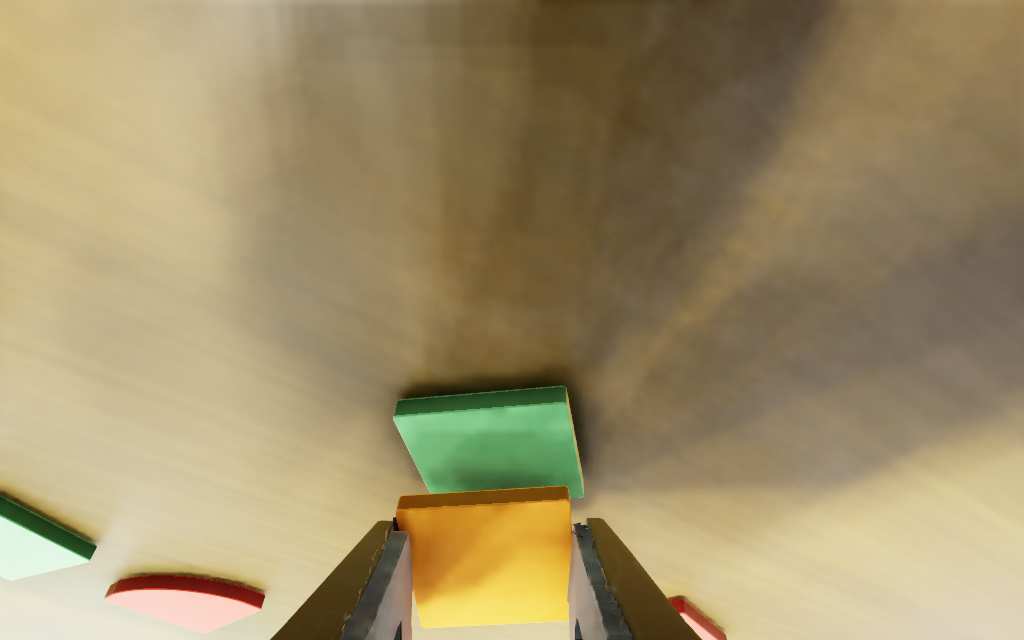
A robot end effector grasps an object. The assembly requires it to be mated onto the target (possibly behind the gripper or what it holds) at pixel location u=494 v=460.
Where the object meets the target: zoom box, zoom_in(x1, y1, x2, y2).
zoom_in(380, 330, 690, 640)
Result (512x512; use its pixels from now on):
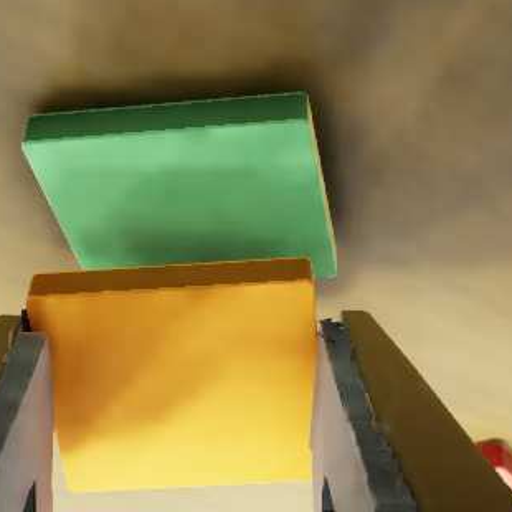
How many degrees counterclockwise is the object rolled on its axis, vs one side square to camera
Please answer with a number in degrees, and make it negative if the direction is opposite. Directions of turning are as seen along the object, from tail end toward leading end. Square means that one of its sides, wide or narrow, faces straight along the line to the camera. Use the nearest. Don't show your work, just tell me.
+8
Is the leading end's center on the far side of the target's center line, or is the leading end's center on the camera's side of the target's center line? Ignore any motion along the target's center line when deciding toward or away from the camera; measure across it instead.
Far side
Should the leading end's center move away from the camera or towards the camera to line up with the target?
Towards
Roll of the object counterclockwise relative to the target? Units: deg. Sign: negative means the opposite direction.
-5
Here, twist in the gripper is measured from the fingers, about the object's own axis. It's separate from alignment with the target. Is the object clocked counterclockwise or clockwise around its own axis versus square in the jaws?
Counterclockwise
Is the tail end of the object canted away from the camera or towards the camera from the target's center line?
Towards
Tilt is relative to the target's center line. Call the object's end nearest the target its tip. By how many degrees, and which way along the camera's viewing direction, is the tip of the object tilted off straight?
18° away from the camera
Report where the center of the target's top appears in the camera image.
[189, 215]
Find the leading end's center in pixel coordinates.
[184, 366]
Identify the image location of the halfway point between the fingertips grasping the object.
[183, 368]
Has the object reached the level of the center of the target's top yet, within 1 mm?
No
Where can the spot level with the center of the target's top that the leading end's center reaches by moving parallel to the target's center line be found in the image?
[189, 279]
